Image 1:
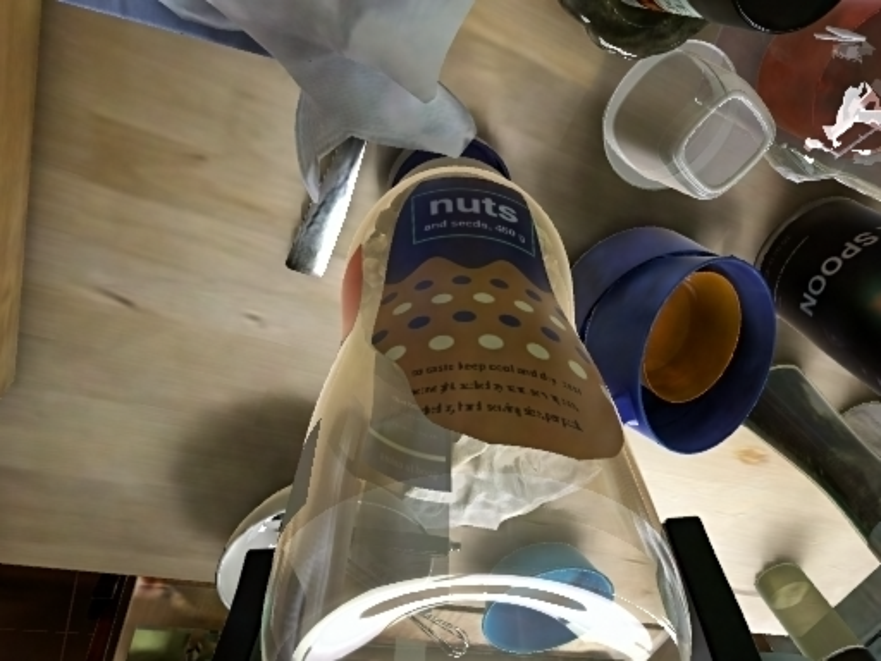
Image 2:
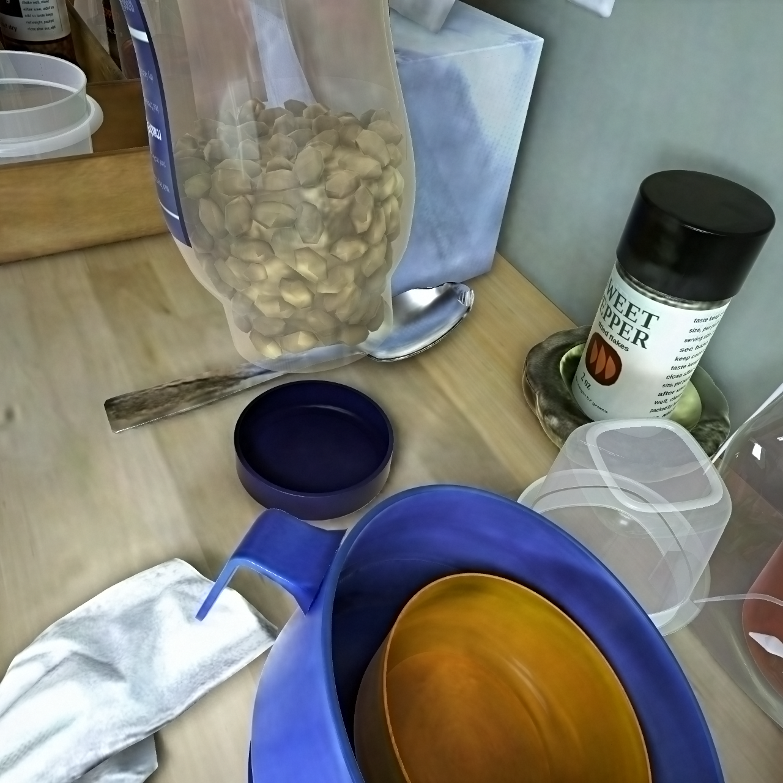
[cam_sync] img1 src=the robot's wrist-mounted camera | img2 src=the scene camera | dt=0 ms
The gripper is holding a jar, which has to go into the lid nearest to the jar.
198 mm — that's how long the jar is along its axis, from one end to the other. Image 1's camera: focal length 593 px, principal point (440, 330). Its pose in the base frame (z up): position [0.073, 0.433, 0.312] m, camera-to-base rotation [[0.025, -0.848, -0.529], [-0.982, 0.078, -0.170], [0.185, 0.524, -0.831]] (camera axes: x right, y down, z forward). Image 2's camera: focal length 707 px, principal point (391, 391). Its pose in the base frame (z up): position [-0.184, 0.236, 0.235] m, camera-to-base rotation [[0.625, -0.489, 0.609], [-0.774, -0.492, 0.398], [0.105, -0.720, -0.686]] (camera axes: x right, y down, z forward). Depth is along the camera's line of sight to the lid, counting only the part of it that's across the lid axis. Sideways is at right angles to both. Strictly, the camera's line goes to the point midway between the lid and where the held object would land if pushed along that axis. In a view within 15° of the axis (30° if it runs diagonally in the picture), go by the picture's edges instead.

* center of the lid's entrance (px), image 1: (452, 200)
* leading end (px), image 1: (453, 222)
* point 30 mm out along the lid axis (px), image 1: (464, 221)
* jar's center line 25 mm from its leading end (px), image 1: (454, 247)
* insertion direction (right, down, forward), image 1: [-0.19, -0.52, 0.83]
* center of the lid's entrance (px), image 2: (315, 433)
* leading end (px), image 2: (313, 325)
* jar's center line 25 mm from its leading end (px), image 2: (304, 266)
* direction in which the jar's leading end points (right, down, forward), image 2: [0.06, 0.78, 0.62]
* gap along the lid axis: 48 mm
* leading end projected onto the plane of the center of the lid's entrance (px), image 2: (309, 413)
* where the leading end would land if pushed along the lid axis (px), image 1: (434, 188)
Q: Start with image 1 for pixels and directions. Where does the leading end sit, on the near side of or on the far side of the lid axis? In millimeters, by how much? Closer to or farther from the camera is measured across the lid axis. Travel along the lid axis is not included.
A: near side, 11 mm
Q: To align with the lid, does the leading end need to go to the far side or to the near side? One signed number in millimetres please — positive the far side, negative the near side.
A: 11
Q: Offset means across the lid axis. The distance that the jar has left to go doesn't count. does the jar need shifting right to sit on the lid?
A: yes
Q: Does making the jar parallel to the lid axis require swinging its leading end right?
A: no
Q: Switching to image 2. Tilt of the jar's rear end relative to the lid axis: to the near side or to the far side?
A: far side
